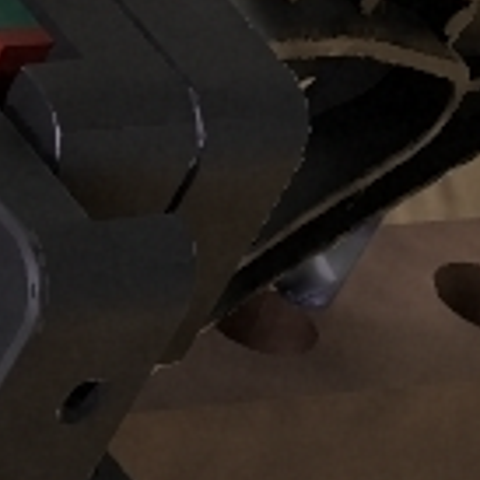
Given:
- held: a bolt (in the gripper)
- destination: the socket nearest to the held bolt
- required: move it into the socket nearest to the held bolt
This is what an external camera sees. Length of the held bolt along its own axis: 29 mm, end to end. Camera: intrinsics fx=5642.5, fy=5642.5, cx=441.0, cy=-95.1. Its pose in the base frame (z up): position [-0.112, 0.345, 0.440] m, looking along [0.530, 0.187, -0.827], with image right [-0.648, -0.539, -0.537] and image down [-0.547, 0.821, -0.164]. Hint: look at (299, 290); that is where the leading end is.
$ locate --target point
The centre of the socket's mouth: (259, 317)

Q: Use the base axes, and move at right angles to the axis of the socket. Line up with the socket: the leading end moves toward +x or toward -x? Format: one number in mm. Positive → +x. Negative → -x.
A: 0.2
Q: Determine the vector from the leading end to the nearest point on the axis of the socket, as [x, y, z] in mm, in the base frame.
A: [0.2, 1.0, 3.0]
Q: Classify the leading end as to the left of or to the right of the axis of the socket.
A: Right
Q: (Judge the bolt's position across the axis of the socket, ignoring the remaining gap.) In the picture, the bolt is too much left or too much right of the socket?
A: Too much right
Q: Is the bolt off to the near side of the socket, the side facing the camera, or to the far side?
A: far
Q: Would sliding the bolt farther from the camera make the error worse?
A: Yes
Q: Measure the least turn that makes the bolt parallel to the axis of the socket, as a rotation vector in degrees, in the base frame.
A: [1, 3, 9]
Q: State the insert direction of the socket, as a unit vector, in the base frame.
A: [0.00, 0.95, -0.31]
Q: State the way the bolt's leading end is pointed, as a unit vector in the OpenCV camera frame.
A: [-0.44, 0.73, 0.52]
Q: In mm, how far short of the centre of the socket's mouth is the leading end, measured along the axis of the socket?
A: 2.3 mm
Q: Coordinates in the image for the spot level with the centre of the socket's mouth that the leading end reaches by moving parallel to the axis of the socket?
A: (289, 313)
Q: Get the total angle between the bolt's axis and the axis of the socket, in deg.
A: 9°
